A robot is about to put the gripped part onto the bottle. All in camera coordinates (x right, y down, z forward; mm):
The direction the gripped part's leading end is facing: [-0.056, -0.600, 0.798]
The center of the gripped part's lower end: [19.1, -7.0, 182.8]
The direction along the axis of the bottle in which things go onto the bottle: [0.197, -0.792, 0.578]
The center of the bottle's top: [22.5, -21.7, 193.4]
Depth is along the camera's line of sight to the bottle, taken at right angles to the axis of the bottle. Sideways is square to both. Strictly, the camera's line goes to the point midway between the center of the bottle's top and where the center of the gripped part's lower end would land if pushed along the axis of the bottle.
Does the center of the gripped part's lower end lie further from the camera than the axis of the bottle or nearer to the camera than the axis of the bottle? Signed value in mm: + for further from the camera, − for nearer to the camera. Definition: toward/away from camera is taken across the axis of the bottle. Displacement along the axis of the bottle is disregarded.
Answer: 0

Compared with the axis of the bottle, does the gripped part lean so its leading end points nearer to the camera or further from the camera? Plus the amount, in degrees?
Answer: 18 deg further

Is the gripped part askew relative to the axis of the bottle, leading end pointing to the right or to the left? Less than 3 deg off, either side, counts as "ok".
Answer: Left

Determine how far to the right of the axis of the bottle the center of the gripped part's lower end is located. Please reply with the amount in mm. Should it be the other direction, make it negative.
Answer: 0
